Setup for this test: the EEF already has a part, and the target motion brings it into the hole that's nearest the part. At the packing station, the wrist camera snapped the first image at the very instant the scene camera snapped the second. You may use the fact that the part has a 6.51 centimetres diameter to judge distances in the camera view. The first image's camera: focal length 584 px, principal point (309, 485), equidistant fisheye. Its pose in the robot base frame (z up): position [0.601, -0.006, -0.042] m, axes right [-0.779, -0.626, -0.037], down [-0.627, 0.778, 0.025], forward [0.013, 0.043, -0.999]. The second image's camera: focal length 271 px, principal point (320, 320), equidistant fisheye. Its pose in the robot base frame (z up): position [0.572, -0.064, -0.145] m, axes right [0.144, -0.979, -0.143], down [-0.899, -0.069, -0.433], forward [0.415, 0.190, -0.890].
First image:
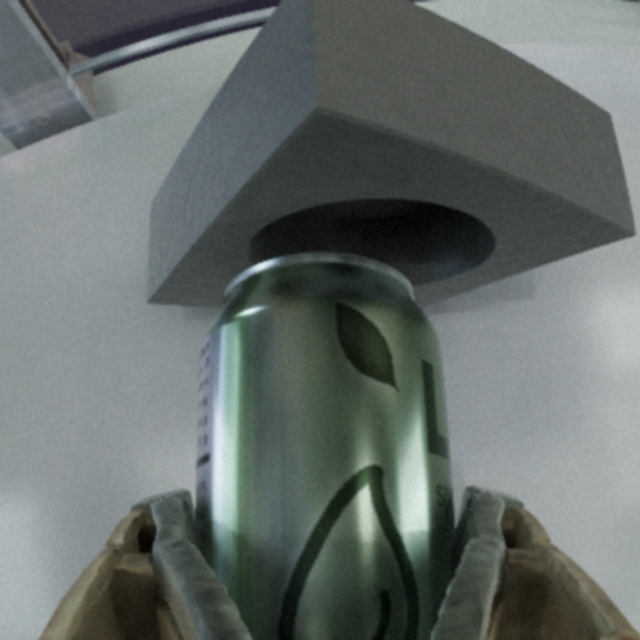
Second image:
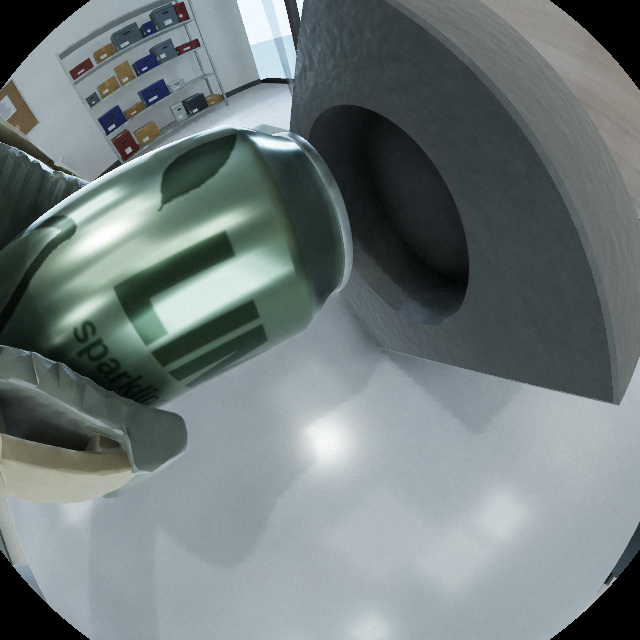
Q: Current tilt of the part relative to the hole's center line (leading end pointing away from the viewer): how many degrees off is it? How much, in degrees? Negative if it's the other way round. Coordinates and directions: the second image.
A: +8
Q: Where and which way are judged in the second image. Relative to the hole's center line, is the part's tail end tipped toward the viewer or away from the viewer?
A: toward
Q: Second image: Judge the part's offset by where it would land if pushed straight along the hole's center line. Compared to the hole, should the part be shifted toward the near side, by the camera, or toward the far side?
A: Toward the near side, 10 mm.
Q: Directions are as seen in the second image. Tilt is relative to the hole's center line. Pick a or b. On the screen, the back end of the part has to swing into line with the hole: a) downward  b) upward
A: a
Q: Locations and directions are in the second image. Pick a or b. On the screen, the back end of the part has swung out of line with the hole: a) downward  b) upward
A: b
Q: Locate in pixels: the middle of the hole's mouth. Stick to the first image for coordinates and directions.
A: (371, 252)
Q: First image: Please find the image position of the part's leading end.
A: (318, 300)
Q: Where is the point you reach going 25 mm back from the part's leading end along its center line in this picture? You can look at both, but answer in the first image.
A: (321, 383)
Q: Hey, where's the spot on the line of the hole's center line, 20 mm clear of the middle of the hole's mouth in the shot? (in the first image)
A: (375, 318)
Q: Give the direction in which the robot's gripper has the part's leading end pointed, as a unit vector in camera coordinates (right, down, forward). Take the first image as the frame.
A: [-0.02, -0.99, 0.16]
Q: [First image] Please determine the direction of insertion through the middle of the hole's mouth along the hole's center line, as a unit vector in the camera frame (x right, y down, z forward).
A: [-0.03, -1.00, -0.02]
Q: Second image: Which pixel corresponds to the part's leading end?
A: (302, 214)
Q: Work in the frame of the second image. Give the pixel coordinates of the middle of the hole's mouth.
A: (371, 223)
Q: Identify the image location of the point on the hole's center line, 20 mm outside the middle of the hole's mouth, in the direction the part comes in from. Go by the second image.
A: (314, 254)
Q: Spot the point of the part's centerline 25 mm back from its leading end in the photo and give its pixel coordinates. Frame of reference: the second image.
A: (226, 244)
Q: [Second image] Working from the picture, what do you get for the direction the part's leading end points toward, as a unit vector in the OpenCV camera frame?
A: [0.85, -0.44, 0.29]
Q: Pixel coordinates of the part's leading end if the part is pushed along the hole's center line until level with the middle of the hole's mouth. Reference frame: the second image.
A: (340, 195)
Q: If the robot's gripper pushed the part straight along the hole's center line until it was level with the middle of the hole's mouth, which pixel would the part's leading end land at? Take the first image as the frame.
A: (317, 252)
